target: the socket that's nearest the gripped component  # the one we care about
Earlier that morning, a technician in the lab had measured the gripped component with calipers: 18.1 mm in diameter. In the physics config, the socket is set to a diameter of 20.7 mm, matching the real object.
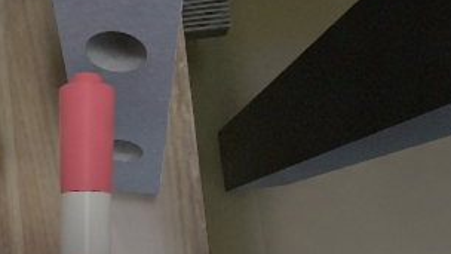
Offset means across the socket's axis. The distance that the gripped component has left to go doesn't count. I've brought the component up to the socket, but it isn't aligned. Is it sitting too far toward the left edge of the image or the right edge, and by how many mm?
The left edge, 8 mm
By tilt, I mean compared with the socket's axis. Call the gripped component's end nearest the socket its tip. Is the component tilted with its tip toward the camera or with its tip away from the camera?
It's tilted 14.7° with its tip toward the camera.
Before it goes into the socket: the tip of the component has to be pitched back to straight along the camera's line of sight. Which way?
Away from the lens
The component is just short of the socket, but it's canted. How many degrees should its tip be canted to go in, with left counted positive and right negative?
-9.0°
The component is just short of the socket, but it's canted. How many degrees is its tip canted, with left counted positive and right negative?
+9.0°
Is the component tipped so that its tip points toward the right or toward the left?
Its tip points toward the left.
